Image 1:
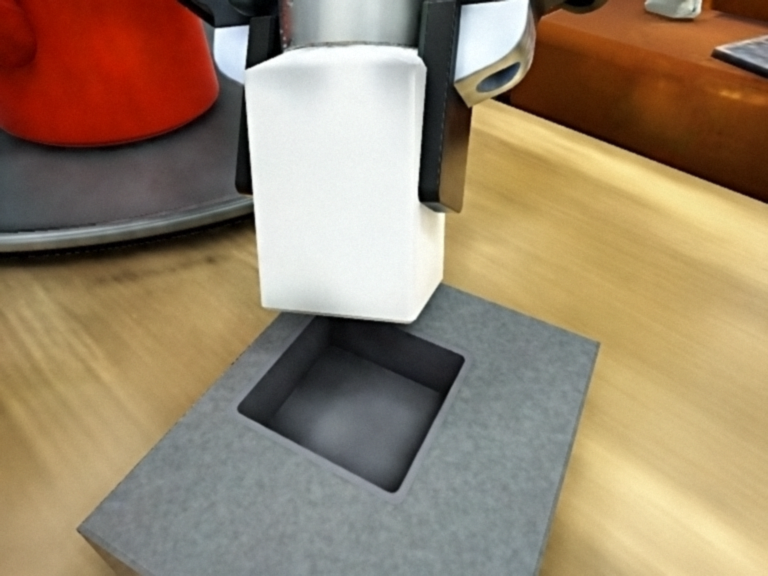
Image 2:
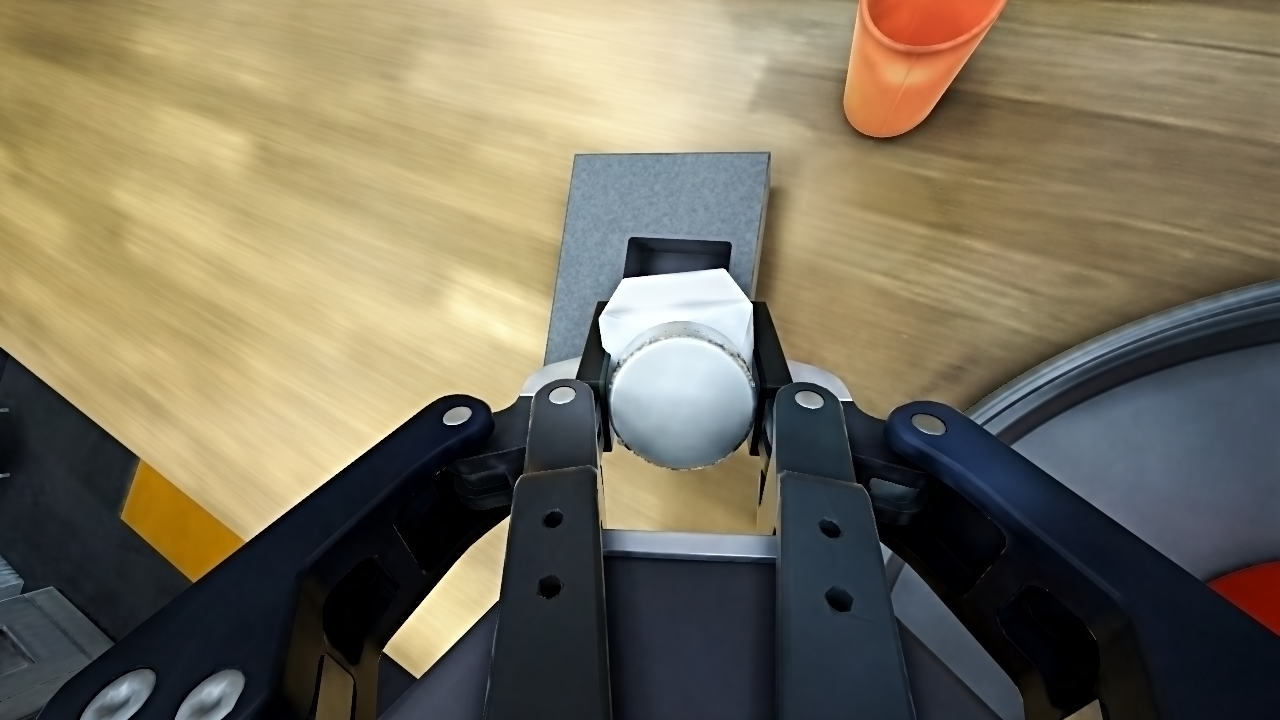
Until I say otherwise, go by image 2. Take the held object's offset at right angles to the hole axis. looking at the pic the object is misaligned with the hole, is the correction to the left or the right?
to the left

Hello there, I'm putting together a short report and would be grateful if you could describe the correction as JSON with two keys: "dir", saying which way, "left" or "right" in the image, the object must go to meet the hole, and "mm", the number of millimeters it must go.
{"dir": "left", "mm": 5}

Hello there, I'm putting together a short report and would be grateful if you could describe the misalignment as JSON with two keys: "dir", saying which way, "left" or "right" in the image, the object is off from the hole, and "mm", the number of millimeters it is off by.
{"dir": "right", "mm": 5}

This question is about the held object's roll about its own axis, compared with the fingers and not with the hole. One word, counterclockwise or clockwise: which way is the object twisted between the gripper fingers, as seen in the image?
counterclockwise

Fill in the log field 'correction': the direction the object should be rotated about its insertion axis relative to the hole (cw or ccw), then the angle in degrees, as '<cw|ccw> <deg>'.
cw 11

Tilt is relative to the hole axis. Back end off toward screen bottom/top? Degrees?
Toward screen bottom, 24°

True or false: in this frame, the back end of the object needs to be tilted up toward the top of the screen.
True

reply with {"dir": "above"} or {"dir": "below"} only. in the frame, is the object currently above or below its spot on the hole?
{"dir": "below"}

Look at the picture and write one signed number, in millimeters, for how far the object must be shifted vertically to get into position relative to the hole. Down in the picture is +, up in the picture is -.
-15 mm

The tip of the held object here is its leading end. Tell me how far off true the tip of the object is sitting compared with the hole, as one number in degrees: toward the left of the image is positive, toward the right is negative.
11°

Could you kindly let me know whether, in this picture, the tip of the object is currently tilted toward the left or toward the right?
The tip is tilted toward the left.

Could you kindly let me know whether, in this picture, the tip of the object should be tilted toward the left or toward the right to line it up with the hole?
The tip should be tilted toward the right.
